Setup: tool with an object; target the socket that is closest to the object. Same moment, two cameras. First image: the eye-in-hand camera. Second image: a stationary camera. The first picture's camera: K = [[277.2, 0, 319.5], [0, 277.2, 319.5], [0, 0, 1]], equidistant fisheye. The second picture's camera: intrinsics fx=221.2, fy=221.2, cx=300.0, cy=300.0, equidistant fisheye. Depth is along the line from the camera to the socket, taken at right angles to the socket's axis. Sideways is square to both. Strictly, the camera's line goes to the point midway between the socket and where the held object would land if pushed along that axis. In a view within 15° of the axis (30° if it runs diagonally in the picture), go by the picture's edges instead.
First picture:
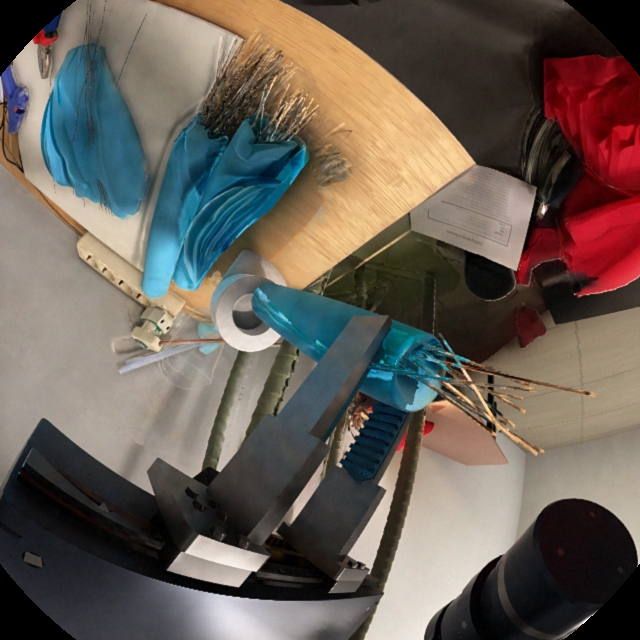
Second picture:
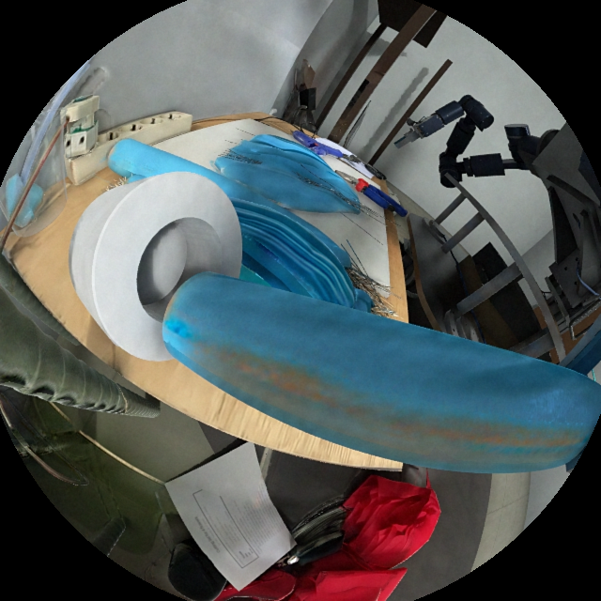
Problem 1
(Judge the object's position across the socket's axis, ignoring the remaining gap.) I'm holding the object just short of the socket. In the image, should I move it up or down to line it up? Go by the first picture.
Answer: down

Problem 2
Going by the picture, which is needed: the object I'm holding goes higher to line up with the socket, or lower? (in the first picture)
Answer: lower

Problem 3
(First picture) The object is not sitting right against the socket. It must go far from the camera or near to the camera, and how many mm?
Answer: Near to the camera, by 7.6 mm.

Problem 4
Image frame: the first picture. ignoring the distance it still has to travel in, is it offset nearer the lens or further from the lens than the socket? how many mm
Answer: further from the lens, 7.6 mm

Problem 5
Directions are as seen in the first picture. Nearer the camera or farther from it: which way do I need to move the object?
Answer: Nearer the camera.
